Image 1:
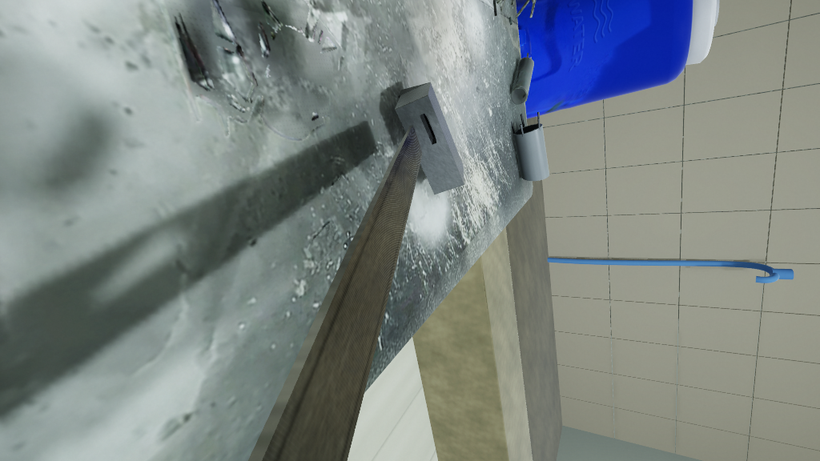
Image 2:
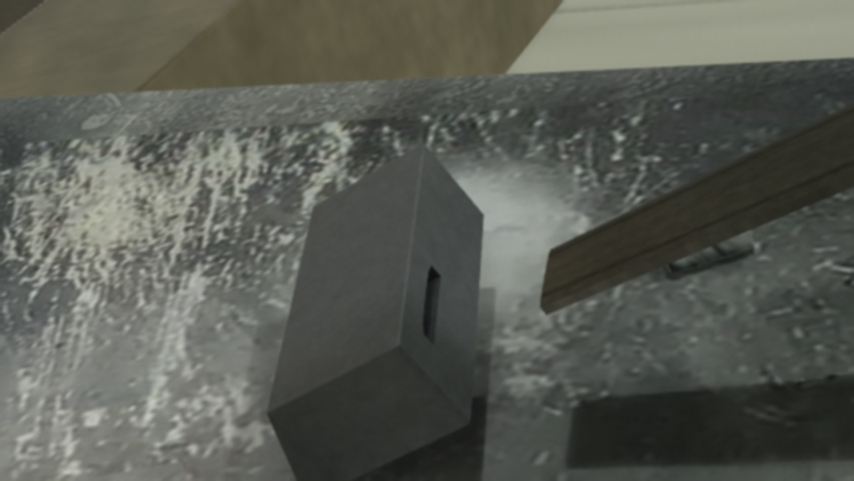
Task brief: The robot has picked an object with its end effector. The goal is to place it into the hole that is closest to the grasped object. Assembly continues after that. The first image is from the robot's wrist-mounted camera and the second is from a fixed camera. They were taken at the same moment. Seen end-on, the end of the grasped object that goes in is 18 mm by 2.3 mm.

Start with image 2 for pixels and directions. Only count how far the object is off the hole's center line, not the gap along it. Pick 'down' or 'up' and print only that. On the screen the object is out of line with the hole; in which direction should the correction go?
up

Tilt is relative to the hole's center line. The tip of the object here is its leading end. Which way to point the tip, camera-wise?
Toward the camera.

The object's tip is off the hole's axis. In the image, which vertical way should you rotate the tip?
Down

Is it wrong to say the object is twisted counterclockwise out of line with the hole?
Yes
